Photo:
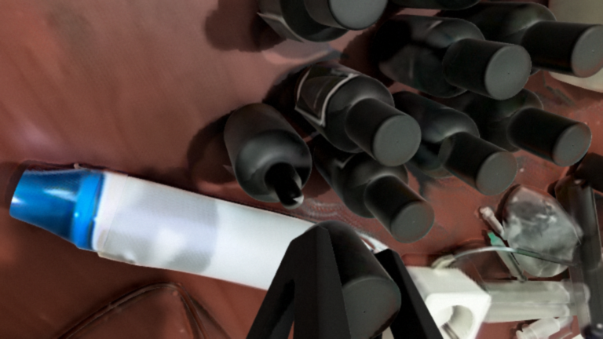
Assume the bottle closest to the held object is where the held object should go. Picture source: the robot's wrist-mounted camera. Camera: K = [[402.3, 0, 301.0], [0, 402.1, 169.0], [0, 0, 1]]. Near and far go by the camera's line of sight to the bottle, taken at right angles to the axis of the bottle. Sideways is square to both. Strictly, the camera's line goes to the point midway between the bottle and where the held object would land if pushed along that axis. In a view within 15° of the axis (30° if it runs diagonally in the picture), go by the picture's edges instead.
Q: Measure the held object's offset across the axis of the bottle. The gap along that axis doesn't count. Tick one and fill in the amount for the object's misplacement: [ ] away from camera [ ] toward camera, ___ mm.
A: Away from camera, 1.7 mm

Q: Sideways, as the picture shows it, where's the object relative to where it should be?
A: Too far right

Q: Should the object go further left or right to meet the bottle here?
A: left

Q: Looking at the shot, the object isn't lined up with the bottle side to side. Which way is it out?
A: Right
